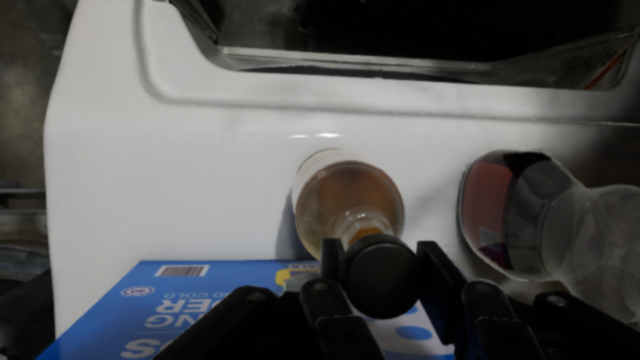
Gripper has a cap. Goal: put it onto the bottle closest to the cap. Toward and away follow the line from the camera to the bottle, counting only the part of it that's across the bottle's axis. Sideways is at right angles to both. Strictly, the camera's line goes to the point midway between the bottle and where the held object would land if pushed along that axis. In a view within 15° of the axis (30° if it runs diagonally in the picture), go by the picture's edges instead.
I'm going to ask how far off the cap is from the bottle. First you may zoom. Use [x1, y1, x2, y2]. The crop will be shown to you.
[310, 190, 450, 330]
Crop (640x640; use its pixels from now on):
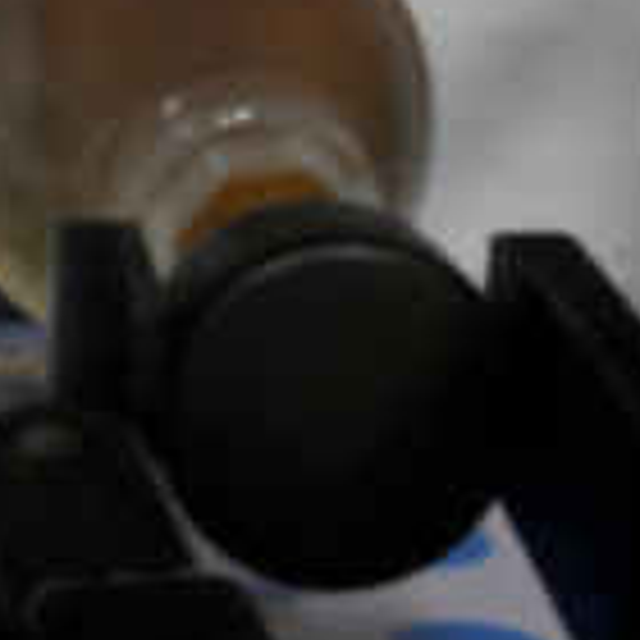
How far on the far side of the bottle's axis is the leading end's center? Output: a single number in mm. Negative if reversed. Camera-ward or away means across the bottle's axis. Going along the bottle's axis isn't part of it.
-3.0
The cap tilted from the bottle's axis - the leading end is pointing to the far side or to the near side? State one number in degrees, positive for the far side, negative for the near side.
+5
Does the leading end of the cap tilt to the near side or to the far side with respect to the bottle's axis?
Far side
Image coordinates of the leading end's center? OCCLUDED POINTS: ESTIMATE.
(311, 370)
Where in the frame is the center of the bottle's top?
(276, 272)
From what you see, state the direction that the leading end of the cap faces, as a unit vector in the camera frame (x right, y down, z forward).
[-0.04, -0.07, 1.00]
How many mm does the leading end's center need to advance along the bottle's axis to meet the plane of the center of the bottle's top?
32.1 mm
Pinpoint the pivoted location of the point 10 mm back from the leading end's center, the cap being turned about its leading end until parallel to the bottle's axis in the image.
(336, 415)
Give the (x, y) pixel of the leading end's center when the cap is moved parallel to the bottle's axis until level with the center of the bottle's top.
(248, 256)
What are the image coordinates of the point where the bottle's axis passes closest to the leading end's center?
(345, 388)
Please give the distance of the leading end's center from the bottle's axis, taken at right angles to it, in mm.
3.4 mm
